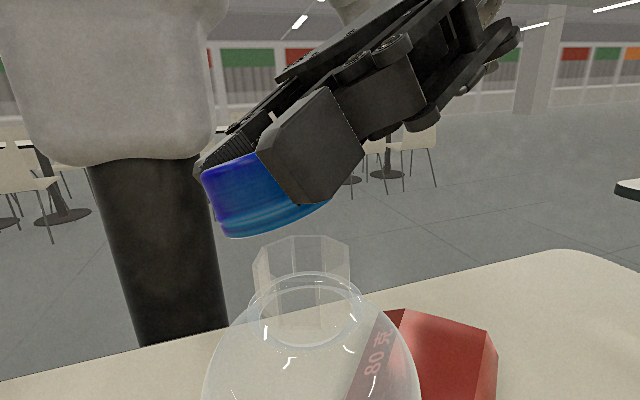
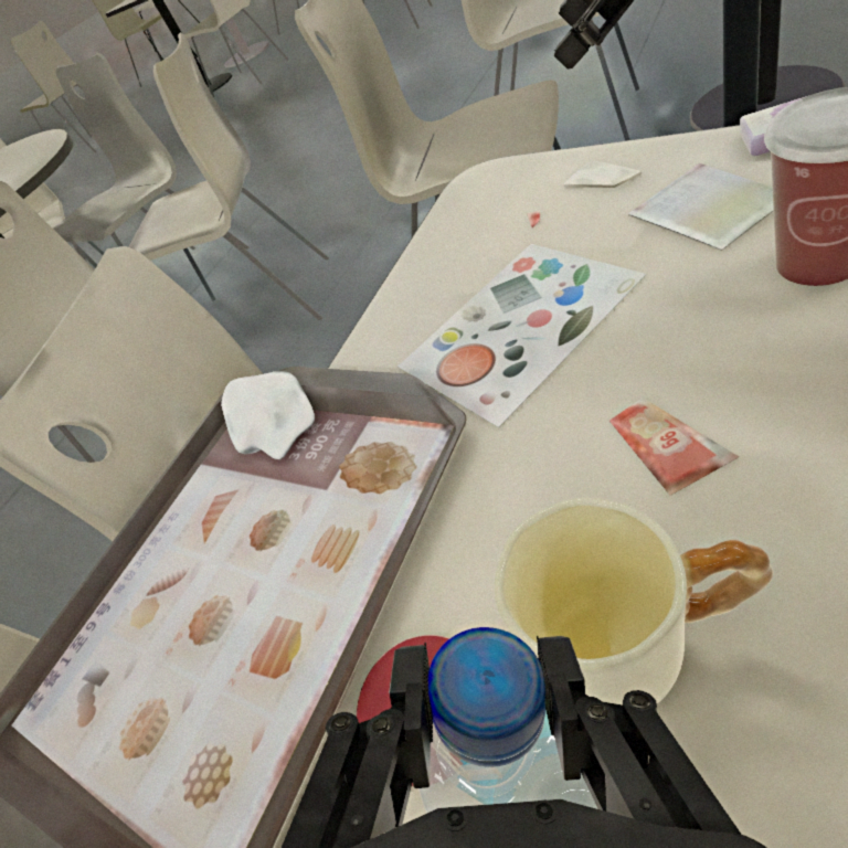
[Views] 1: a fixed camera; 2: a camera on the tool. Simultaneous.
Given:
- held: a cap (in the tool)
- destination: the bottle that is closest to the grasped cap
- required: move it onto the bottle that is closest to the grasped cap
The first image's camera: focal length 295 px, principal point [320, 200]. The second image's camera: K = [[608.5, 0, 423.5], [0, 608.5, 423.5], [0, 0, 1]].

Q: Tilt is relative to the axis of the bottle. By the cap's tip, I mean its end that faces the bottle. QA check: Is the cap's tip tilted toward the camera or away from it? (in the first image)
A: The tip is tilted 6° toward the camera.

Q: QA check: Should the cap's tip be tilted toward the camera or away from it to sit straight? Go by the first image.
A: The tip should be tilted 6° away from the camera.

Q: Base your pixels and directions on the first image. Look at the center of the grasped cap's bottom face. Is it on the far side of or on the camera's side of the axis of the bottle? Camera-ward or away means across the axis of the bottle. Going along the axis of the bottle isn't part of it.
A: far side

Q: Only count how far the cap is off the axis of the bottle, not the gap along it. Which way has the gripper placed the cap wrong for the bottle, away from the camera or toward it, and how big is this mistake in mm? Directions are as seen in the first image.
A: Away from the camera, 6.4 mm.

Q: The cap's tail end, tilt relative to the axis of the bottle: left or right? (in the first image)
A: left

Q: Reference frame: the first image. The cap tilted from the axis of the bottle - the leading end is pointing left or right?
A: right
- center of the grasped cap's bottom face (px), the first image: [280, 211]
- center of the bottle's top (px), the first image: [302, 254]
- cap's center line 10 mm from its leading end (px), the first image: [266, 177]
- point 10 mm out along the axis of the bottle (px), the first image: [299, 219]
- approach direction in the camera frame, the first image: [0.05, 0.95, 0.32]
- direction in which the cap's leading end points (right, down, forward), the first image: [0.33, 0.91, 0.23]
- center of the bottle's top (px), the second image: [470, 723]
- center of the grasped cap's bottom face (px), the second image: [487, 708]
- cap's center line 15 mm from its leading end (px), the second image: [485, 680]
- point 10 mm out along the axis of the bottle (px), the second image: [460, 712]
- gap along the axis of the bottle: 10.3 mm
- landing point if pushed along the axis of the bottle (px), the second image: [497, 718]
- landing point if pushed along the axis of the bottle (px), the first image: [283, 245]
